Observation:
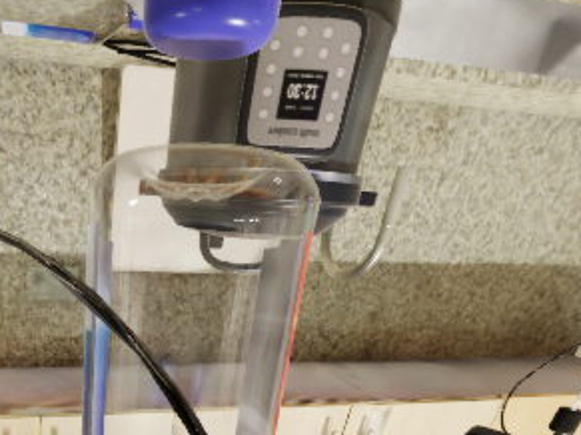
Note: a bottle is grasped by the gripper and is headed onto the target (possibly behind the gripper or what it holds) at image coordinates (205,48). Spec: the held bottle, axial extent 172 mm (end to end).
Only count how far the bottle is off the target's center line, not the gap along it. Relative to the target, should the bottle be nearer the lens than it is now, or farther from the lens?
Nearer
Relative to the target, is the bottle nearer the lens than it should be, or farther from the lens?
Farther
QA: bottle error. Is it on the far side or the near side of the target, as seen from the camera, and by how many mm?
Far side, 13 mm
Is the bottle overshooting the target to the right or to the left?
right
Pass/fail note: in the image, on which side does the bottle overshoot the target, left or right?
Right
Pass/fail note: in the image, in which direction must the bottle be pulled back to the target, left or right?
Left
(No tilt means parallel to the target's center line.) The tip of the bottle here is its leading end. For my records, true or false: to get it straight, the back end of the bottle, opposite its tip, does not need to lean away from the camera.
False
